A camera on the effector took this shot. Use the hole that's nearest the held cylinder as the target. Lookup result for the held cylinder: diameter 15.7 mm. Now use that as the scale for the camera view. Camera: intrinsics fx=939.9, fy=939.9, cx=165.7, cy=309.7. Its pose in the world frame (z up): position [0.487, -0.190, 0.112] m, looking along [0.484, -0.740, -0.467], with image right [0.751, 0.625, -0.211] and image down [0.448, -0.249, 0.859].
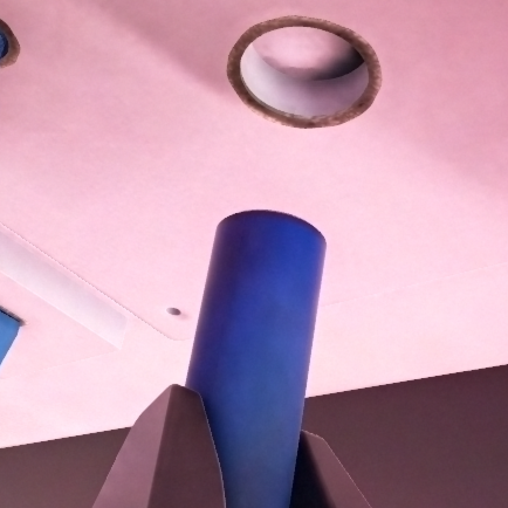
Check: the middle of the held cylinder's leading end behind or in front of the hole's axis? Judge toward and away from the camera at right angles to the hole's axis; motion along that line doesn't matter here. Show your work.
Leading end at (271, 237), hole at (303, 75)
Gap along the axis ≈ 22.8 mm
Pushed straight in, it lands at (295, 113)
Its miss has a component of 39.0 px away from the viewer
Scale that way ≈ 4.66 px/mm
Offset = 39.0 / 4.66 = 8.4 mm
So: Behind
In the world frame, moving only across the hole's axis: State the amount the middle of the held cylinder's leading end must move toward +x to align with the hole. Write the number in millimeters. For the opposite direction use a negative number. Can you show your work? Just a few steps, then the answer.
Move to the right ≈ 0.1 mm, along [0.77, 0.63, 0.00]
Move away from the viewer ≈ -8.4 mm, along [0.63, -0.77, 0.00]
x: 0.1 × 0.77 + -8.4 × 0.63 = -5.2 mm
So: -5.2
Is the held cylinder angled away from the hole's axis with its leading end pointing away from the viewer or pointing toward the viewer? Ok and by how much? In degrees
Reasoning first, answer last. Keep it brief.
If it were straight, the held cylinder would be seen about 56° from end-on
It's seen about 61° from end-on
Its tail end leans 61 - 56 = 5° away from the viewer, so its leading end points toward the viewer
So: 5° toward
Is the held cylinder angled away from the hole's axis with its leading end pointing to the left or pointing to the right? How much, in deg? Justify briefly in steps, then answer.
Leading end at (271, 237)
30 mm back along its center line: (236, 439)
If it were straight, that would be at (233, 433)
The difference has a component of 4.3 px to the right
At about 7.93 px/mm, that's 4.3 / 7.93 = 0.5 mm
Its tail end leans asin(0.5 / 30) = 1° that way, so its leading end points to the left
So: 1° left
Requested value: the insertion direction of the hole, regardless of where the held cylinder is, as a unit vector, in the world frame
[0.00, 0.00, -1.00]
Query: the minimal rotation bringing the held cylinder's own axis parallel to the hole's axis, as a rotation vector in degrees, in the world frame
[-3, -3, 0]
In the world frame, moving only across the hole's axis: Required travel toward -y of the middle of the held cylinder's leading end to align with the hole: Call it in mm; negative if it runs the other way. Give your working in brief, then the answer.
Move to the right ≈ 0.1 mm, along [0.77, 0.63, 0.00]
Move away from the viewer ≈ -8.4 mm, along [0.63, -0.77, 0.00]
y: 0.1 × 0.63 + -8.4 × -0.77 = 6.5 mm
So: -6.5
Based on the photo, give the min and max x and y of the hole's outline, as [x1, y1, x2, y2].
[240, 26, 368, 119]
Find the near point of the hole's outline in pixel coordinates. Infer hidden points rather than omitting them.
(312, 27)
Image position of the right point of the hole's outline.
(367, 86)
